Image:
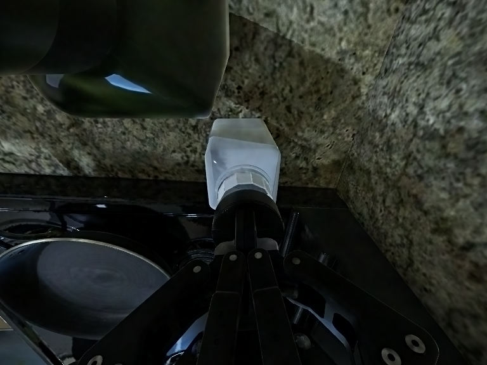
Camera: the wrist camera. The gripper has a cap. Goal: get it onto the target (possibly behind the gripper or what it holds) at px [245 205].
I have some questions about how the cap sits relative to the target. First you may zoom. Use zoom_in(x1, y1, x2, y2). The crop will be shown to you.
zoom_in(180, 140, 300, 260)
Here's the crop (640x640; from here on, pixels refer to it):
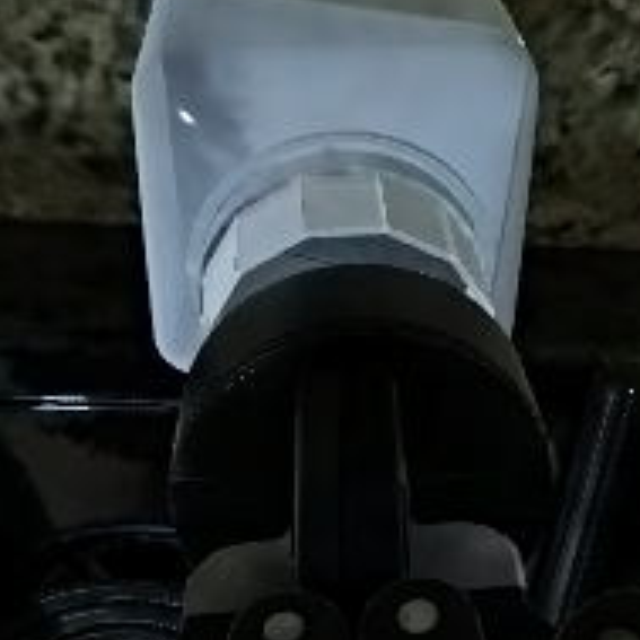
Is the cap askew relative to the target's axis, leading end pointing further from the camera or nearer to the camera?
further
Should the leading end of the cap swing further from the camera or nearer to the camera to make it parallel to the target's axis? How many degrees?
7 deg nearer
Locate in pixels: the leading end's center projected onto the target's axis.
[353, 392]
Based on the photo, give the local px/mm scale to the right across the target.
6.1
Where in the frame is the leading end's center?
[355, 416]
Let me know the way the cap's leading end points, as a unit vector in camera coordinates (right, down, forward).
[-0.04, -0.42, 0.91]
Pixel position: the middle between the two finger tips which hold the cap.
[354, 427]
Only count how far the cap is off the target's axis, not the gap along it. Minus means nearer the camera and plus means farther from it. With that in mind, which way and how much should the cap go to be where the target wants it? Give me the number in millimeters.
-5 mm
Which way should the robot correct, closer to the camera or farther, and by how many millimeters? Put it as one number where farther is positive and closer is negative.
-5 mm
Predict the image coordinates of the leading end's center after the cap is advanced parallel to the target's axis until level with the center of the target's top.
[350, 375]
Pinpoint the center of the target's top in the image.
[349, 352]
